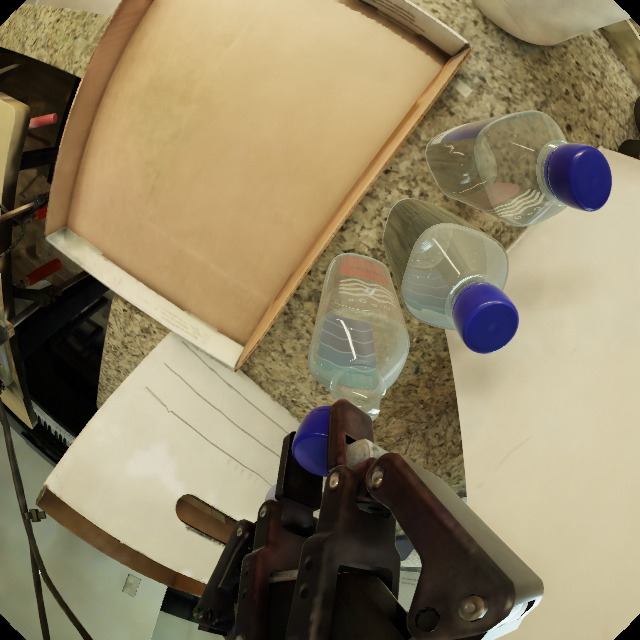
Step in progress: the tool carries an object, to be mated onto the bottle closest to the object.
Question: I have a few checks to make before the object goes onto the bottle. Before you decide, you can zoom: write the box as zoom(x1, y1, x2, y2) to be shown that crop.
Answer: zoom(260, 350, 400, 490)
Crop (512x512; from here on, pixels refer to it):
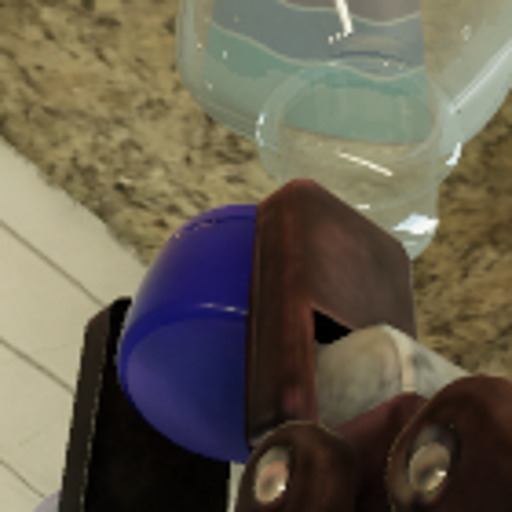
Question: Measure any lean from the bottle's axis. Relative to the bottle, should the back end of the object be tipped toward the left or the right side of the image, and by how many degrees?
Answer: Toward the right side, 7.0 degrees
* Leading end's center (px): (261, 283)
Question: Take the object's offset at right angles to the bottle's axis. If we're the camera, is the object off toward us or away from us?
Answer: toward us
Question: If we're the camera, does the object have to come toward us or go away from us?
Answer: away from us
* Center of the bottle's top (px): (359, 224)
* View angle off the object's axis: 41.9 deg
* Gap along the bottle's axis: 14 mm
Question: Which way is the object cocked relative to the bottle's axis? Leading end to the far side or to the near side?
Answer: Far side
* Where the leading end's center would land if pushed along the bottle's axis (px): (268, 207)
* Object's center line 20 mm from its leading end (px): (230, 385)
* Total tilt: 11.9 deg
